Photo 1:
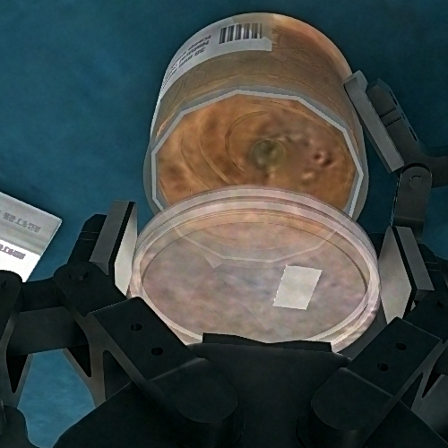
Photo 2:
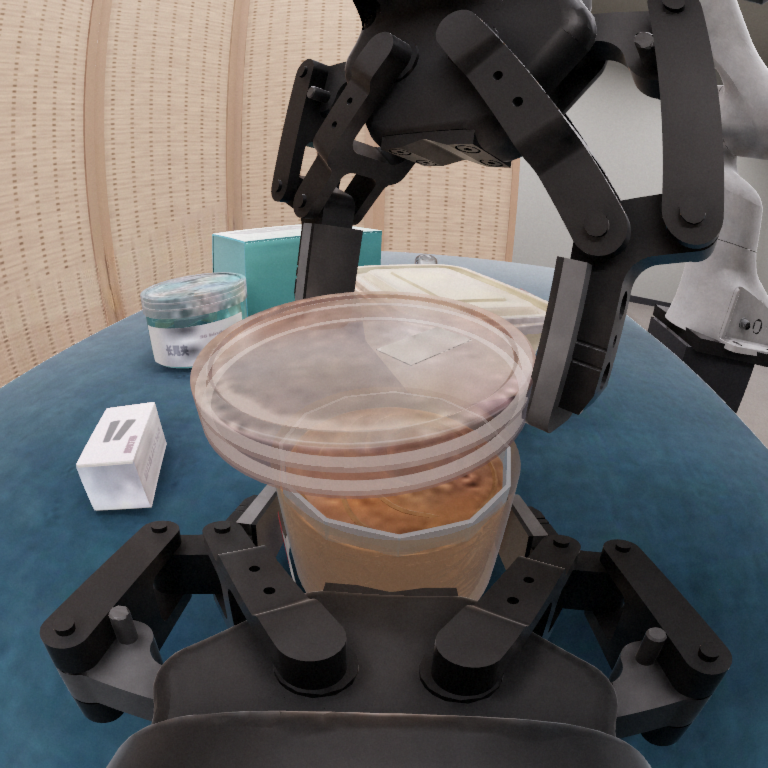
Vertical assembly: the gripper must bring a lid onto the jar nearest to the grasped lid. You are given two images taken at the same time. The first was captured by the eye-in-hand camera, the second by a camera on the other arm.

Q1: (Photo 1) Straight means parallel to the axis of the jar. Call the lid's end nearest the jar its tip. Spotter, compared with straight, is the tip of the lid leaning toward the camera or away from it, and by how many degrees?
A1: Toward the camera, 3.8°
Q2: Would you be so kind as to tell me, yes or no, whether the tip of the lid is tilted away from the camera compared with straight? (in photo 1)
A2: No
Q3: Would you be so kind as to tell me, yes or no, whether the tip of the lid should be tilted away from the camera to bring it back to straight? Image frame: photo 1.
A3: Yes
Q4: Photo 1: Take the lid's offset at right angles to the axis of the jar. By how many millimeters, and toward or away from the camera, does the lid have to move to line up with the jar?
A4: 16.2 mm toward the camera.
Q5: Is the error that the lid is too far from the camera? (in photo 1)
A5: Yes
